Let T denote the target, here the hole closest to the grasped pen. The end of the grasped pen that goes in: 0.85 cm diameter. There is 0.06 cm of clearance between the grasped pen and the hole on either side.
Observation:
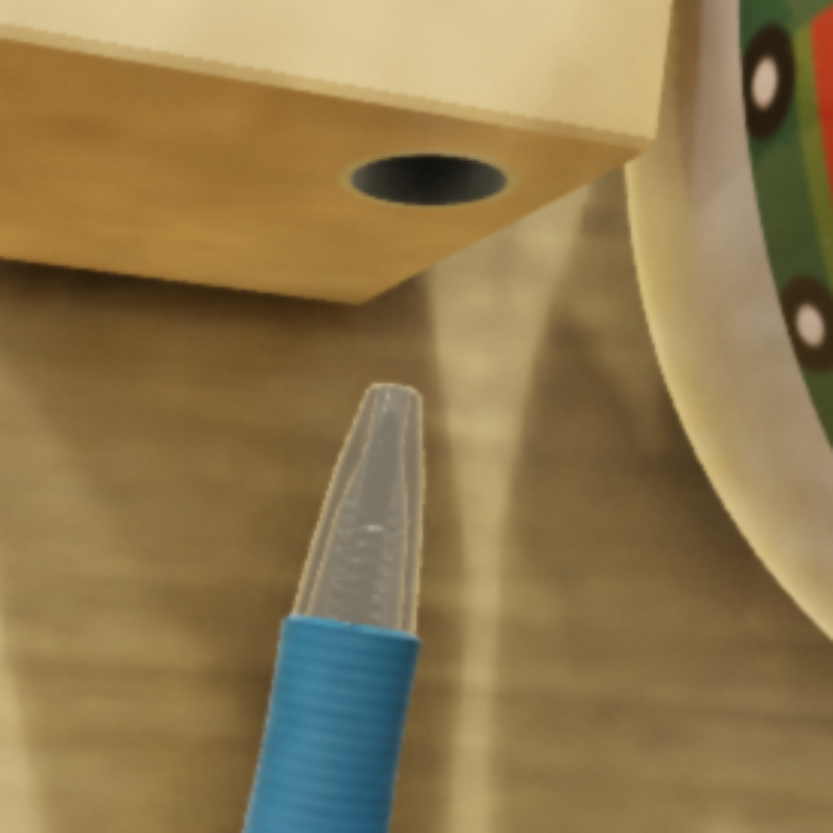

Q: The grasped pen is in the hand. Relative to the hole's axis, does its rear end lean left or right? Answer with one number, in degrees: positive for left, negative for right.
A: +5
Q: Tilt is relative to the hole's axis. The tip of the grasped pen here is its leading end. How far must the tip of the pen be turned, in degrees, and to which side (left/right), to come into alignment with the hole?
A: 5 degrees, left
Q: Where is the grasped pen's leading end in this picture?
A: (394, 389)
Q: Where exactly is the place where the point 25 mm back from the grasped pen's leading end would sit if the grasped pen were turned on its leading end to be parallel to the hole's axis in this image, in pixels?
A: (362, 735)
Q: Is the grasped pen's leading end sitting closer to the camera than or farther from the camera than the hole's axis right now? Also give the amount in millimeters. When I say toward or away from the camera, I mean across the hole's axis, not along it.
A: Farther, 7 mm
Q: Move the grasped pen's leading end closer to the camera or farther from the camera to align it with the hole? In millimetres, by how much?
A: Closer, 7 mm
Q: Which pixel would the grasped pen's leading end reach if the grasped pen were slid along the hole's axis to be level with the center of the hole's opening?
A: (411, 216)
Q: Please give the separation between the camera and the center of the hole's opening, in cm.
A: 8.6 cm
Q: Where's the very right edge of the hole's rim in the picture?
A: (506, 183)
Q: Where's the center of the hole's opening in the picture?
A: (428, 181)
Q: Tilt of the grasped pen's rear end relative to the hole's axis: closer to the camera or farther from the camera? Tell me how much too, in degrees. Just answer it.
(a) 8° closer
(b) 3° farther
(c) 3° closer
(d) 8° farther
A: c
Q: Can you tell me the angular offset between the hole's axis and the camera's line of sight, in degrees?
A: 73°
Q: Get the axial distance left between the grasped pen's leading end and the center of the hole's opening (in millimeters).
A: 12 mm
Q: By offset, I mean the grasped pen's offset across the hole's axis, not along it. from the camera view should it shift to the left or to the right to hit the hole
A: to the right
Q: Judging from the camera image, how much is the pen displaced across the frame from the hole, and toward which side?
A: 1 mm toward the left
